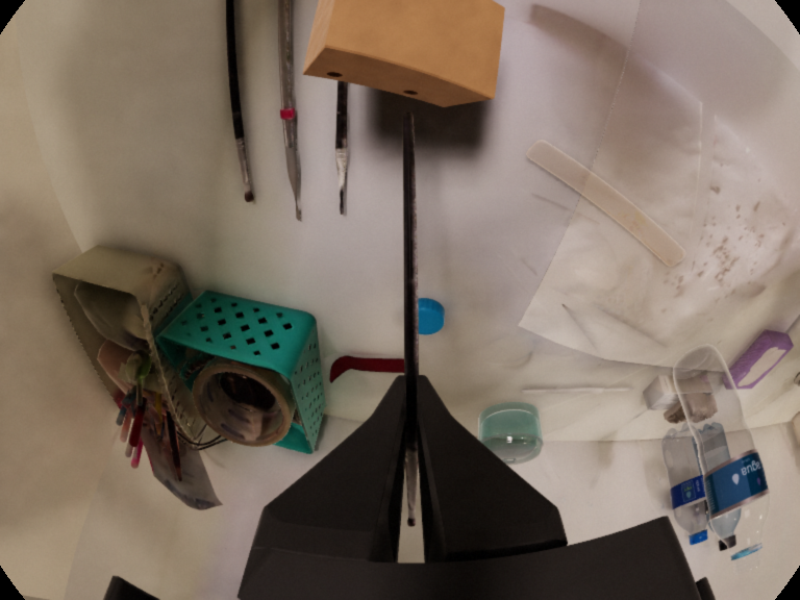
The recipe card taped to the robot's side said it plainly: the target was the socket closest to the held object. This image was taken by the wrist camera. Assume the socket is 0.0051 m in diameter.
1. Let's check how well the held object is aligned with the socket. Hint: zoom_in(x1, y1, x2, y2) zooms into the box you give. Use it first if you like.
zoom_in(350, 60, 470, 180)
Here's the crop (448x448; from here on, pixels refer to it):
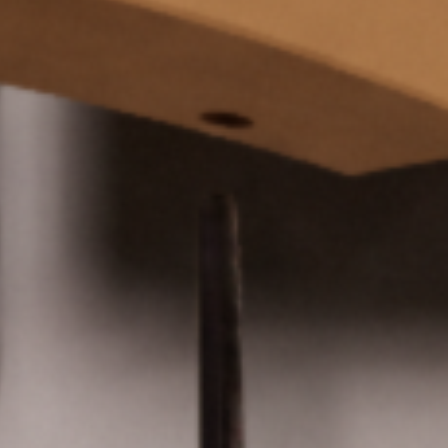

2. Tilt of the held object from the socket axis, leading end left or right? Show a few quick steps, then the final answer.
Leading end at (216, 194)
20 mm back along its center line: (220, 383)
If it were straight, that would be at (186, 390)
The difference has a component of 31.7 px right
At about 10.59 px/mm, that's 31.7 / 10.59 = 3.0 mm
Its back end leans asin(3.0 / 20) = 9° that way, so its leading end points left
Answer: Left

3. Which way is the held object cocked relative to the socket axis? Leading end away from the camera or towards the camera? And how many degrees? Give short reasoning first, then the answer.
If it were straight, the held object would be seen about 77° from end-on
It's seen about 64° from end-on
Its back end leans 77 - 64 = 13° towards the camera, so its leading end points away from the camera
Answer: Away, 13°

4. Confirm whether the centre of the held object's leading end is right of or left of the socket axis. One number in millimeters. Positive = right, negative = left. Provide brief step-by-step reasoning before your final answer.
Leading end at (216, 194), socket at (225, 119)
Gap along the axis ≈ 7.3 mm
Pushed straight in, it lands at (227, 126)
Its miss has a component of 2.6 px right
Scale that way ≈ 10.49 px/mm
Offset = 2.6 / 10.49 = 0.2 mm
Answer: 0.2
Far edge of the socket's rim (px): (224, 126)
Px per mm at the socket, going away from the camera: 2.7
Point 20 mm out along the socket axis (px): (195, 315)
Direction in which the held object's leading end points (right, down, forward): [-0.01, -0.99, -0.10]
